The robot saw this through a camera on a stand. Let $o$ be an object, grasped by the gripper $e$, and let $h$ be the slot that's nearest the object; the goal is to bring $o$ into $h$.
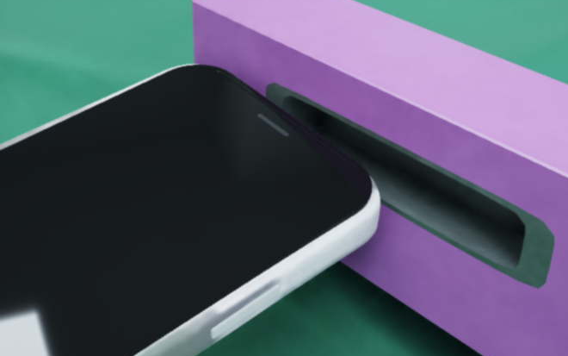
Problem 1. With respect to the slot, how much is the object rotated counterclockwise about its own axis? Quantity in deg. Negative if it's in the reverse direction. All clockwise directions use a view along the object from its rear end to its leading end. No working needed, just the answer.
-8.9
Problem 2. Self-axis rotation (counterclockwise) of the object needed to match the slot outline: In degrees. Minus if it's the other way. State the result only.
8.9
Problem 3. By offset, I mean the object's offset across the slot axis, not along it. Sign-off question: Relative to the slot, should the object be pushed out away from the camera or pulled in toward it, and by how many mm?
In toward the camera, 25.1 mm
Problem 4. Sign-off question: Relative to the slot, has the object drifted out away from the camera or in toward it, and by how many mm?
Out away from the camera, 25.1 mm
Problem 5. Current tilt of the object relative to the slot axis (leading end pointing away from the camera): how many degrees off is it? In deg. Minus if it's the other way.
-4.2
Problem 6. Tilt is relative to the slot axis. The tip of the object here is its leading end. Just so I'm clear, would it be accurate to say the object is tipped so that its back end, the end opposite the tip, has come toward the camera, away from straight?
No
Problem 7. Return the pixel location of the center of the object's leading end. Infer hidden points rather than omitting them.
(296, 131)
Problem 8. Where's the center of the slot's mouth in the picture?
(388, 174)
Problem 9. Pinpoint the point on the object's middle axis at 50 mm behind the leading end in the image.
(127, 223)
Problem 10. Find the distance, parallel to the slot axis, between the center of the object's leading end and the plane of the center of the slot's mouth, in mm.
2.0 mm
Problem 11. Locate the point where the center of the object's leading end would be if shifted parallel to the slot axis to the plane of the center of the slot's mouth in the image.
(302, 129)
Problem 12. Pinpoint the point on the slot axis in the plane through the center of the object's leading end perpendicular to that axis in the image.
(382, 177)
